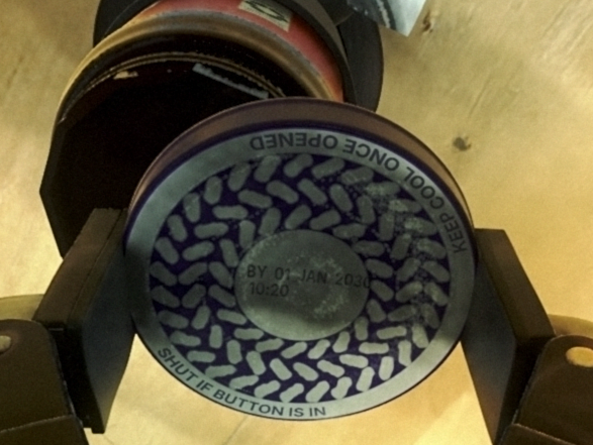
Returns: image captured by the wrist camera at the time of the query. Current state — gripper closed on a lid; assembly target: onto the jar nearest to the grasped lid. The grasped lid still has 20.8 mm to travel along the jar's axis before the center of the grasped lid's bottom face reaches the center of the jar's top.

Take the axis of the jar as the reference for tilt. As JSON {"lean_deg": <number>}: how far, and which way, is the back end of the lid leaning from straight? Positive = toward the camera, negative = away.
{"lean_deg": -5}

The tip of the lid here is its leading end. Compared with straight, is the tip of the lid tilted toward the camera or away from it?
The tip is tilted 5° toward the camera.

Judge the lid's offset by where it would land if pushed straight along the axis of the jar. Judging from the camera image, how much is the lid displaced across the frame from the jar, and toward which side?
25.1 mm toward the right

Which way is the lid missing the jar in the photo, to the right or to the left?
It's missing it to the right.
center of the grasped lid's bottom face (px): (302, 263)
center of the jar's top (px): (184, 210)
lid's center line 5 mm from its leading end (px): (302, 278)
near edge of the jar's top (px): (209, 73)
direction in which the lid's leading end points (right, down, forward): [-0.05, -0.53, 0.84]
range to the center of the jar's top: 16.1 cm
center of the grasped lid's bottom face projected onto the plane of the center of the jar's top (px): (305, 218)
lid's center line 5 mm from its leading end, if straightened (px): (302, 276)
